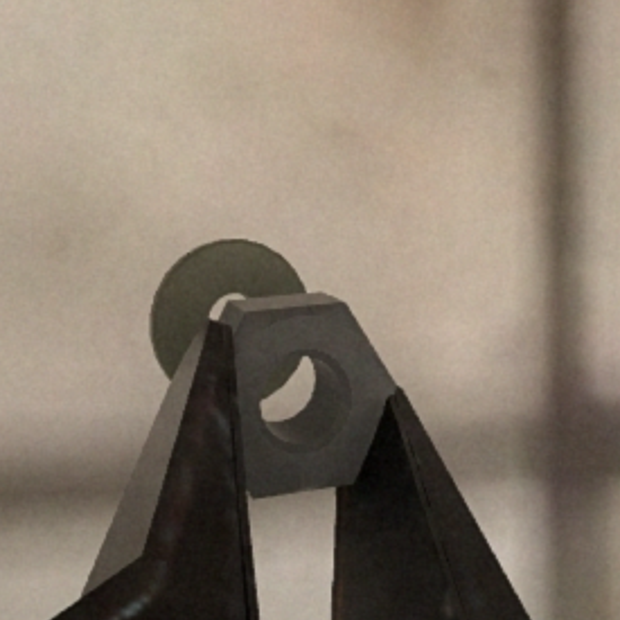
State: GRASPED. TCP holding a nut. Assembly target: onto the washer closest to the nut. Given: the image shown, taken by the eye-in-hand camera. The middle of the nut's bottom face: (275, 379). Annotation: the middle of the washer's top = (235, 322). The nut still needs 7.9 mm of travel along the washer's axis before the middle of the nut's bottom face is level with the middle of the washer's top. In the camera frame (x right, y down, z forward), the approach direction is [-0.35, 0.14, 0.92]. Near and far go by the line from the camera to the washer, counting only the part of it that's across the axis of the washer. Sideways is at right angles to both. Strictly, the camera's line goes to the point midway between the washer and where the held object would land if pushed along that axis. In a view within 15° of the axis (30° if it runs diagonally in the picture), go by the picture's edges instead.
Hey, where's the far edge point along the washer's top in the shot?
(309, 345)

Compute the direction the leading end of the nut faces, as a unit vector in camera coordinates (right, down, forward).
[-0.30, 0.05, 0.95]

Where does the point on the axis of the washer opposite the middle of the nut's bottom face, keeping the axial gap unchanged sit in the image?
(262, 328)

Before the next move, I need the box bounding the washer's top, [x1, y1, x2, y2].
[153, 238, 312, 407]

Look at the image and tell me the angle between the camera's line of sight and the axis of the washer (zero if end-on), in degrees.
17.8°

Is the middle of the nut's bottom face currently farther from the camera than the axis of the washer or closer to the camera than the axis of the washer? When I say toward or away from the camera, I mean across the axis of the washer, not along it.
farther

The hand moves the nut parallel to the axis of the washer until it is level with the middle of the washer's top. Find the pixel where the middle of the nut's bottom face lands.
(248, 369)

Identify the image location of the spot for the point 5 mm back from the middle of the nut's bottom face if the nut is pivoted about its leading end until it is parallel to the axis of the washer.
(295, 387)

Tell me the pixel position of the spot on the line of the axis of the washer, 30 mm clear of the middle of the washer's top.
(365, 352)

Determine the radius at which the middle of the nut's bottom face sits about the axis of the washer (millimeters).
5 mm
